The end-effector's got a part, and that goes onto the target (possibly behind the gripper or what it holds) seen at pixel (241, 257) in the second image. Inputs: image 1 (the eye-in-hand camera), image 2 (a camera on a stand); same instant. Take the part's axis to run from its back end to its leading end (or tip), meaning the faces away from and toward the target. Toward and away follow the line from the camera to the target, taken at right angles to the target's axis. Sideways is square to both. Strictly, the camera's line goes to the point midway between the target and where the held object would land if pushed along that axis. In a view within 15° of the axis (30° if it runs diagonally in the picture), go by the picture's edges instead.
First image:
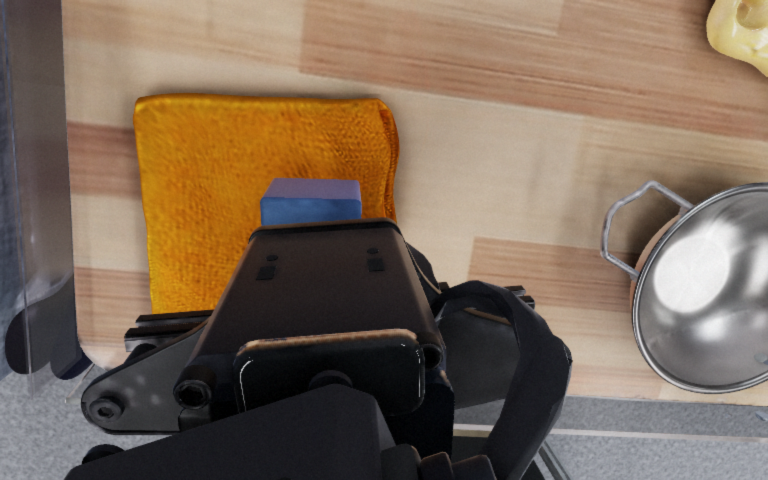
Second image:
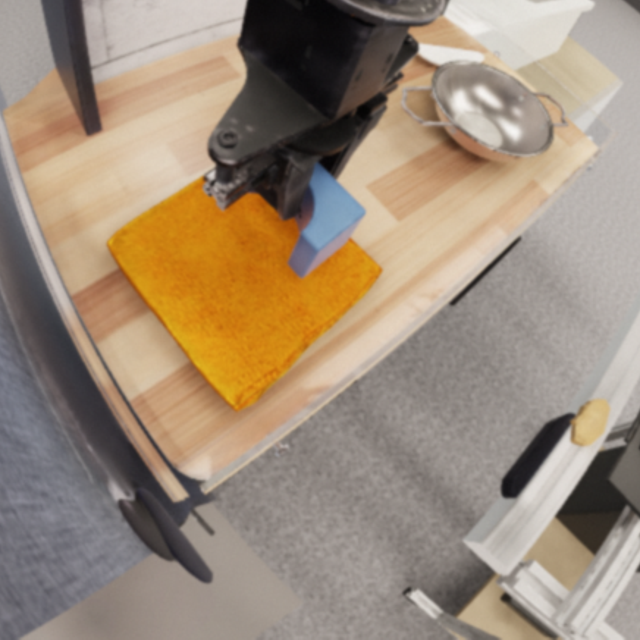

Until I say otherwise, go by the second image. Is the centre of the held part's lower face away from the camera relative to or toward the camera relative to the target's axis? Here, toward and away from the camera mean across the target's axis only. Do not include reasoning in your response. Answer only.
away

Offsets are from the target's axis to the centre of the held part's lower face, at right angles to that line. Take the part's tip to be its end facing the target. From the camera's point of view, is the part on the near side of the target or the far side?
The far side.

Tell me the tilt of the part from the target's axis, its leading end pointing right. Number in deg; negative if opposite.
-4

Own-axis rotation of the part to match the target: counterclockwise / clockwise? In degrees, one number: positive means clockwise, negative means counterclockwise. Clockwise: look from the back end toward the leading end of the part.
-2

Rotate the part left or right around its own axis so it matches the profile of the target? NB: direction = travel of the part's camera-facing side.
right

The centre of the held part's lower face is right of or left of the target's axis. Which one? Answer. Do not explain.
right

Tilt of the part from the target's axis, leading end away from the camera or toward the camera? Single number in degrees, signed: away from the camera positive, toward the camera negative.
3

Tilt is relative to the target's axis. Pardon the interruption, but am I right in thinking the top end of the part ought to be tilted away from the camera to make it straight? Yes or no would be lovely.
Yes

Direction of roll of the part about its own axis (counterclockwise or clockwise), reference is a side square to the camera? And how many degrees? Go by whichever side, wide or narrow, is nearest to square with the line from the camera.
35° clockwise
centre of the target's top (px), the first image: x=269, y=233
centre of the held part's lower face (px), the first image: x=316, y=256
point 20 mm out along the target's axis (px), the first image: x=261, y=246
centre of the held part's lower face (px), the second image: x=281, y=214
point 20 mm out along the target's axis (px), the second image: x=242, y=236
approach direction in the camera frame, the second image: [-0.26, 0.55, 0.80]
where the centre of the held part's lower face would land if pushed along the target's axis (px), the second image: x=277, y=239
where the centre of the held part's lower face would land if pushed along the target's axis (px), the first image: x=319, y=241
